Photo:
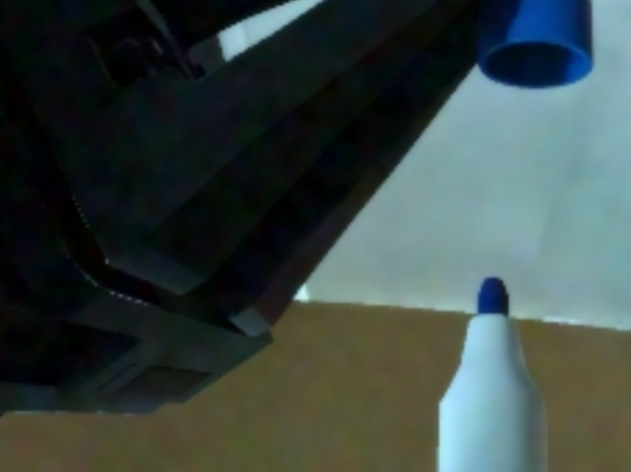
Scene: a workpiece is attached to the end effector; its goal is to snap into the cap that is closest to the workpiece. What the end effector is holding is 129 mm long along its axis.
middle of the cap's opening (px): (535, 65)
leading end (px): (493, 276)
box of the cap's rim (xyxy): [484, 42, 586, 86]
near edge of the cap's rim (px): (537, 42)
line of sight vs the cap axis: 62°
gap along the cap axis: 30.7 mm
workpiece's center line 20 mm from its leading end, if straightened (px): (491, 431)
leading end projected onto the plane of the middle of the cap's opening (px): (495, 66)
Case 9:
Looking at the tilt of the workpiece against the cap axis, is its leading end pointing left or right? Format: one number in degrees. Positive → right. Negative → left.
-1
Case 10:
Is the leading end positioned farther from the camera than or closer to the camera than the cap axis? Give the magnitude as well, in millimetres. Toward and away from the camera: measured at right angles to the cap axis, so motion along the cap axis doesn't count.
farther, 0.3 mm
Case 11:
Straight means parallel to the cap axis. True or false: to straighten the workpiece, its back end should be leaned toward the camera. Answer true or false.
false
